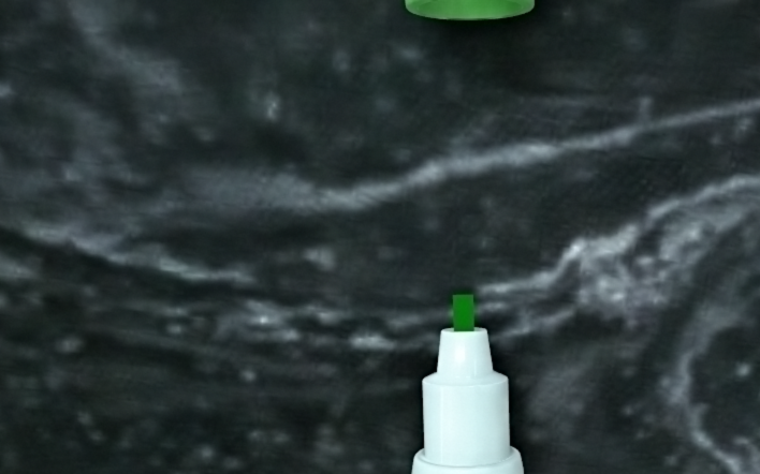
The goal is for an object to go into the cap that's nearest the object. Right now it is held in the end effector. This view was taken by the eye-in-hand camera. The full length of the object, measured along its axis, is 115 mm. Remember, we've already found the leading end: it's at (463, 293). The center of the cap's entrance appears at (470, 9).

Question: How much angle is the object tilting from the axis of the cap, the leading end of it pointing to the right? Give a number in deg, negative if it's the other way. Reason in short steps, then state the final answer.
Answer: Leading end at (463, 293)
20 mm back along its center line: (466, 434)
If it were straight, that would be at (468, 431)
The difference has a component of 2.2 px to the left
At about 6.92 px/mm, that's 2.2 / 6.92 = 0.3 mm
Its rear end leans asin(0.3 / 20) = 1° that way, so its leading end points to the right
Answer: +1
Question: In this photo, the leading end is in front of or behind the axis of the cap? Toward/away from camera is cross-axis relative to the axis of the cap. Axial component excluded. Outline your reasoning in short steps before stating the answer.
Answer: Leading end at (463, 293), cap at (470, 9)
Gap along the axis ≈ 34.8 mm
Pushed straight in, it lands at (450, 12)
Its miss has a component of 3.0 px away from the viewer
Scale that way ≈ 1.57 px/mm
Offset = 3.0 / 1.57 = 1.9 mm
Answer: Behind
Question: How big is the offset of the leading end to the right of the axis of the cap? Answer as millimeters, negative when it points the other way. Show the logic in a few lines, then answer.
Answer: Leading end at (463, 293), cap at (470, 9)
Gap along the axis ≈ 34.8 mm
Pushed straight in, it lands at (450, 12)
Its miss has a component of 19.7 px to the left
Scale that way ≈ 8.16 px/mm
Offset = 19.7 / 8.16 = 2.4 mm
Answer: -2.4
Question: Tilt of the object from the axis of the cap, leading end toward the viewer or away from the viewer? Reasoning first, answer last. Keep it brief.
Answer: If it were straight, the object would be seen about 98° from end-on
It's seen about 94° from end-on
Its rear end leans 98 - 94 = 4° toward the viewer, so its leading end points away from the viewer
Answer: Away
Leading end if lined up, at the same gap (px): (480, 295)
